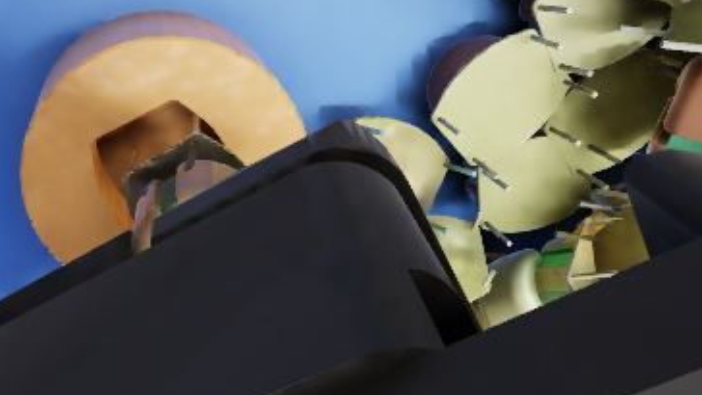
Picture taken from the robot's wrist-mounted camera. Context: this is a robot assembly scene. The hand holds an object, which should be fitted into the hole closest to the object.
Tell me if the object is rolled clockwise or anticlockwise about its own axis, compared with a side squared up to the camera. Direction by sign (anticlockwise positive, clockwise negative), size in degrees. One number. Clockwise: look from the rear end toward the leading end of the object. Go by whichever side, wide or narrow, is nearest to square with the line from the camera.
32

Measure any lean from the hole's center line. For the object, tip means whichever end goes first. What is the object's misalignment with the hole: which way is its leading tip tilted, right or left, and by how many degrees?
Right, 6 degrees

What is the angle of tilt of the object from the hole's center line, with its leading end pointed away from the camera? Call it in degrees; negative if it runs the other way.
-2

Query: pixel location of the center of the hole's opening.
(169, 183)

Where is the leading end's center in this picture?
(200, 183)

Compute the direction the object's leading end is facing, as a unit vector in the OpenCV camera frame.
[-0.02, -0.50, 0.87]

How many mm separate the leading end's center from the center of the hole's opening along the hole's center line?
1.4 mm

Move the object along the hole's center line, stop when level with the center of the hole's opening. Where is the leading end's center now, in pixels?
(199, 180)
